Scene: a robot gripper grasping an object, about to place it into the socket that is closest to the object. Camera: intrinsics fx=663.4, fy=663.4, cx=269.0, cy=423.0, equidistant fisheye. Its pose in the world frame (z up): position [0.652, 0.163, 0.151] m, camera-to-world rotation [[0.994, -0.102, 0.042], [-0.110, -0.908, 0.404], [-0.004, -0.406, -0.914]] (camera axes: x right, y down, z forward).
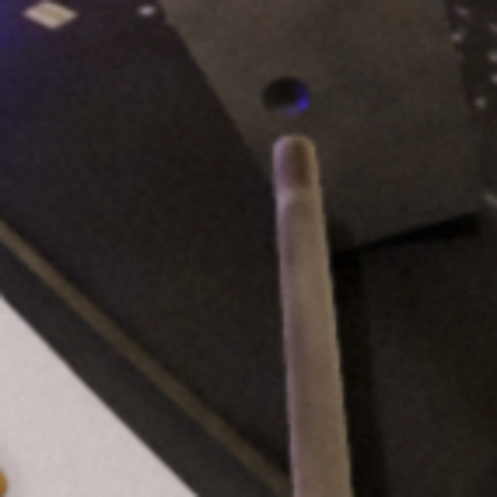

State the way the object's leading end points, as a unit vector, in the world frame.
[0.07, 1.00, 0.00]

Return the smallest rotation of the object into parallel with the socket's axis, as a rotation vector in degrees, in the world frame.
[0, 0, 4]

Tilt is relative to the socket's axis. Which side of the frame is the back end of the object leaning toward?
Left

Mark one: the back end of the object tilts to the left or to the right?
left
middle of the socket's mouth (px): (286, 97)
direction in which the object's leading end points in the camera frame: [-0.04, -0.91, 0.40]
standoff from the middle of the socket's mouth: 16.8 mm
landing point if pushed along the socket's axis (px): (282, 97)
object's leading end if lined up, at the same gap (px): (297, 149)
